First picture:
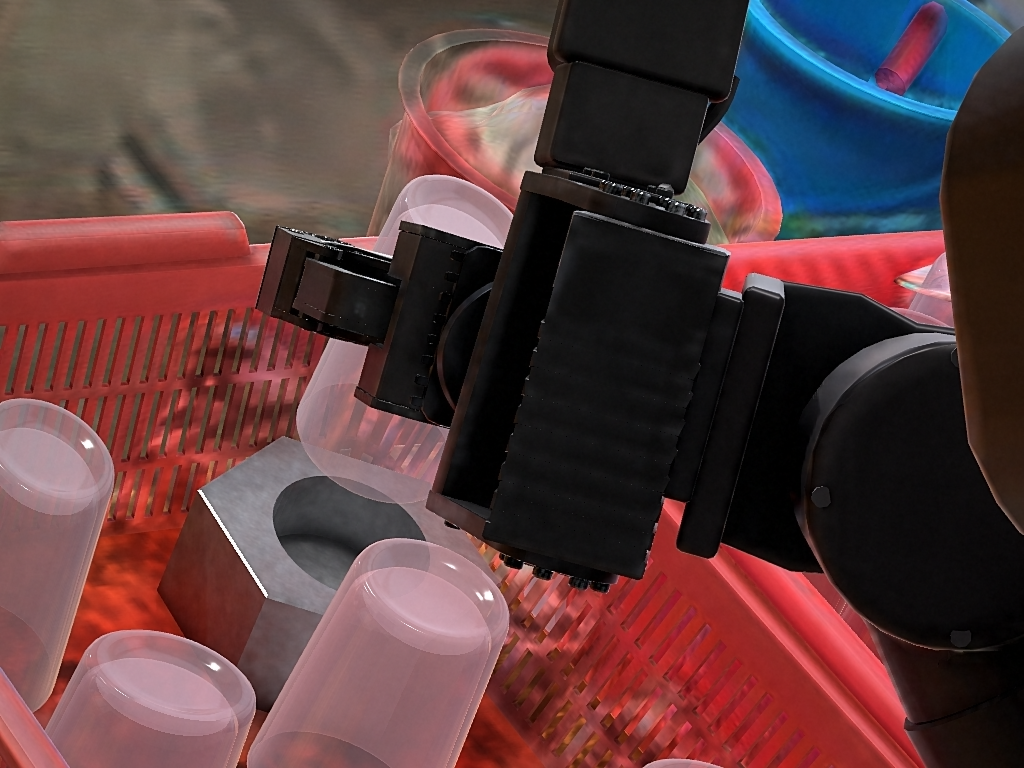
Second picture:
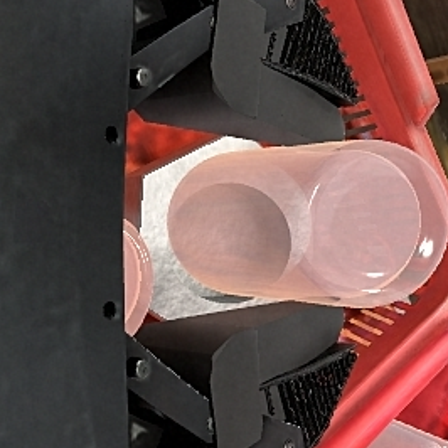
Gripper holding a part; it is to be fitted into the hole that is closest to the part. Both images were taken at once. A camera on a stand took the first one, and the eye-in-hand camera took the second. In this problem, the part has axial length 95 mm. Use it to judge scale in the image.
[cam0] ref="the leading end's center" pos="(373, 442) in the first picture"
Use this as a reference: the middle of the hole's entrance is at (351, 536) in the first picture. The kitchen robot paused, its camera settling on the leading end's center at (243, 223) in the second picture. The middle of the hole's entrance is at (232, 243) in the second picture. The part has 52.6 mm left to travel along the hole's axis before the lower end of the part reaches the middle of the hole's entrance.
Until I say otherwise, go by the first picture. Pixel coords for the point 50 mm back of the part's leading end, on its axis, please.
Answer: (424, 327)

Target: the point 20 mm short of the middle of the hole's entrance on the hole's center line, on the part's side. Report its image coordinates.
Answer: (371, 492)

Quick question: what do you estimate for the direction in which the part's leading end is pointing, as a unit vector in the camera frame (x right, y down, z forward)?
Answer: [-0.35, 0.77, 0.54]

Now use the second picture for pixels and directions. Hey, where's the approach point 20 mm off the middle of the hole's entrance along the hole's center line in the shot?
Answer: (250, 245)

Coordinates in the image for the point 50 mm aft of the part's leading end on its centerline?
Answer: (305, 225)

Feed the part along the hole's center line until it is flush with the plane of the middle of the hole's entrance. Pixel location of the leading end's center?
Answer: (196, 220)

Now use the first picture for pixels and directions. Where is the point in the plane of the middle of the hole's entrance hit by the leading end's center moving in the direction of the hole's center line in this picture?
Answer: (322, 561)

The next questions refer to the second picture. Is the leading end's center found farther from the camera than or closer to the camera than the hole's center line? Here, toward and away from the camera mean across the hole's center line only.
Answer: Closer

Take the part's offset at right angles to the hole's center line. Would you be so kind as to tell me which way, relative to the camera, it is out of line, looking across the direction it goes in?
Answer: Toward the camera

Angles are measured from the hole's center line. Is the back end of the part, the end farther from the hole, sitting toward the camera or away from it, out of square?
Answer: Toward the camera
